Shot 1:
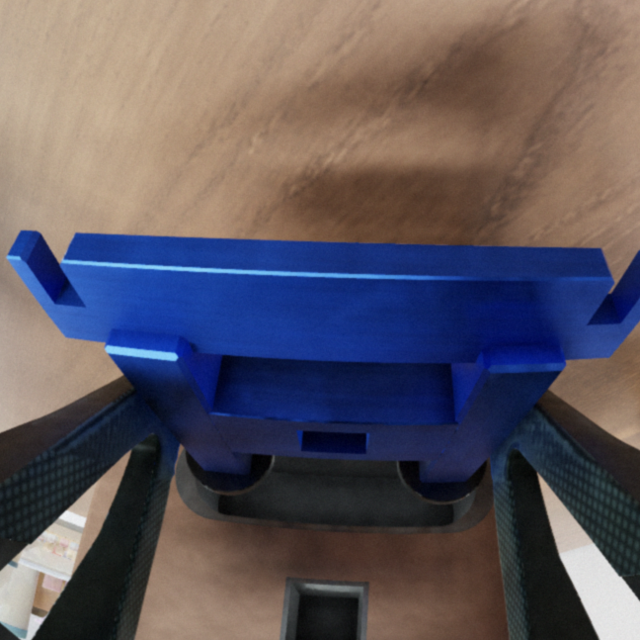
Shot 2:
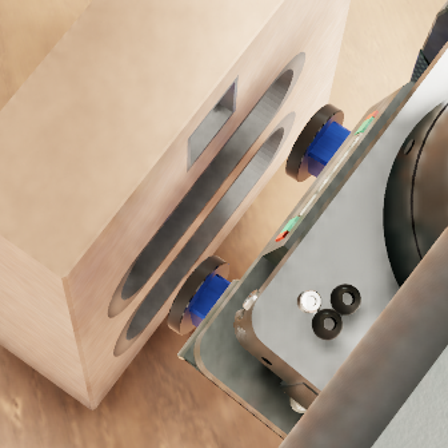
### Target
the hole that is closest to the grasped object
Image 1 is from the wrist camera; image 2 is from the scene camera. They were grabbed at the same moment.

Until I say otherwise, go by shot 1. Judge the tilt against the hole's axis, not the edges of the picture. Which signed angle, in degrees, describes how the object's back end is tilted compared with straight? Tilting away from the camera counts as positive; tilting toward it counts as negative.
-5°
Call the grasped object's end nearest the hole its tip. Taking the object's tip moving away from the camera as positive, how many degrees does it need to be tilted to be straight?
-5°
